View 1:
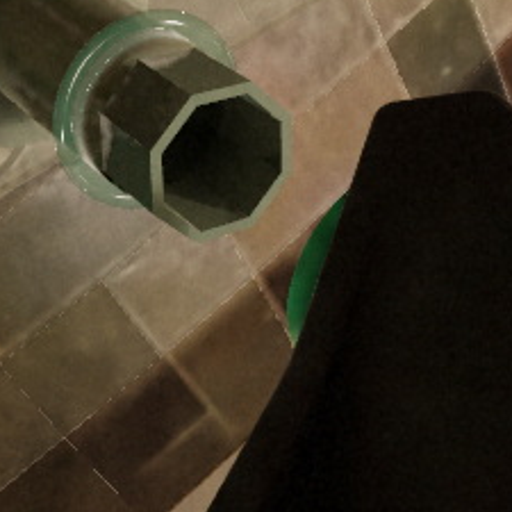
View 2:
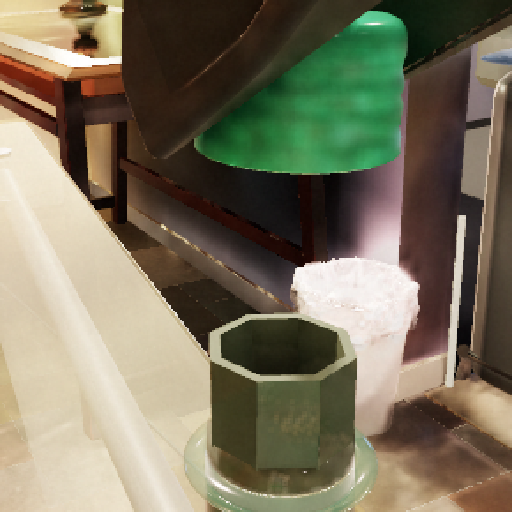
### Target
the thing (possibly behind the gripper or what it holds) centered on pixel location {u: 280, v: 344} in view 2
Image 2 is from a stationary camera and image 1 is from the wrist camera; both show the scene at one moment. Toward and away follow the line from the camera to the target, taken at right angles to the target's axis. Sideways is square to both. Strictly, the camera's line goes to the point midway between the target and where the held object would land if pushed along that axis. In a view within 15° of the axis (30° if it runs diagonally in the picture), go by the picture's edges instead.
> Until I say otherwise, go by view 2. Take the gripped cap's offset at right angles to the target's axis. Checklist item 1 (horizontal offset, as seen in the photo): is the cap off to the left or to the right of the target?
Right

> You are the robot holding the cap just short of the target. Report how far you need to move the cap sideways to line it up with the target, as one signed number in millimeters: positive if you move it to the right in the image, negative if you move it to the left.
-1.6 mm

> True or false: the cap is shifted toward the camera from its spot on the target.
False

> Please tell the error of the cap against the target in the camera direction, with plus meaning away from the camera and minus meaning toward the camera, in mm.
+2.8 mm

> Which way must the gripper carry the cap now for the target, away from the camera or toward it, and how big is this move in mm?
Toward the camera, 2.8 mm.
